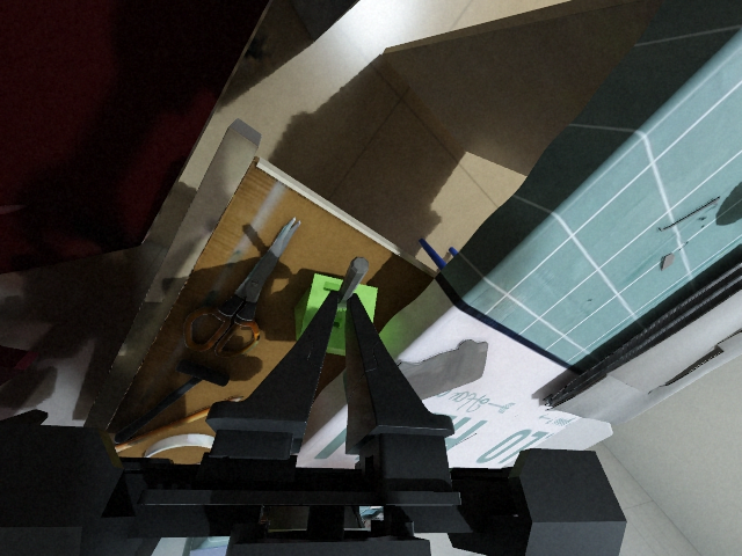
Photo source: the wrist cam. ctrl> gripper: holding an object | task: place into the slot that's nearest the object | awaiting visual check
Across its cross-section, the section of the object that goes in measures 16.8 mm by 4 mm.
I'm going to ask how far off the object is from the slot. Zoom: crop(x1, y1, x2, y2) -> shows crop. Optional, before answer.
crop(260, 240, 380, 360)
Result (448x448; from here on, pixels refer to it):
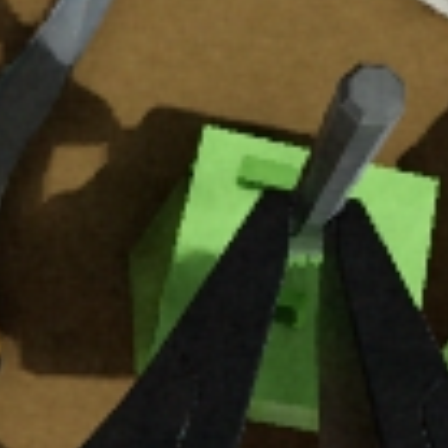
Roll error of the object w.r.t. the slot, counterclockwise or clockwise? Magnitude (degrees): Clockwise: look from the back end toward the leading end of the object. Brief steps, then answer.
Across its leading end, its midline runs from [242, 256] to [328, 258]
Matched to the slot, that would run from [243, 249] to [327, 265]
So it's rolled about 10° counterclockwise
So: counterclockwise, 10°
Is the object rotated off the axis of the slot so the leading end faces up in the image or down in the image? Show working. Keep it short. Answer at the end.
Leading end at [285, 257]
50 mm back along its center line: [323, 187]
If it were straight, that would be at [344, 164]
The difference has a component of 24.6 px down in the image
At about 7.03 px/mm, that's 24.6 / 7.03 = 3.5 mm
Its back end leans asin(3.5 / 50) = 4° that way, so its leading end points up in the image
So: up
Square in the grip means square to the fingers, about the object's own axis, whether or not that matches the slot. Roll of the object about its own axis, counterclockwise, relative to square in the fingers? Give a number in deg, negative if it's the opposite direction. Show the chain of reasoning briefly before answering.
Across its leading end, its midline runs from [242, 256] to [328, 258]
Square in the fingers, that would run from [243, 251] to [327, 263]
So it's rolled about 6° counterclockwise
So: 6
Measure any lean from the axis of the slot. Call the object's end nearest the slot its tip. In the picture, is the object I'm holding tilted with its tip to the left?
No
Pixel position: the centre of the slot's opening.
[259, 301]
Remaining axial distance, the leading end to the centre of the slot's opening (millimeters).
Hard to tell from nearly end-on: roughly 31 to 53 mm. A side view would help.
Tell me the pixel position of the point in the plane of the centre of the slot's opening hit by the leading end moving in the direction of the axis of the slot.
[259, 299]
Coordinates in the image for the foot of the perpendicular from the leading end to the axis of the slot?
[285, 260]
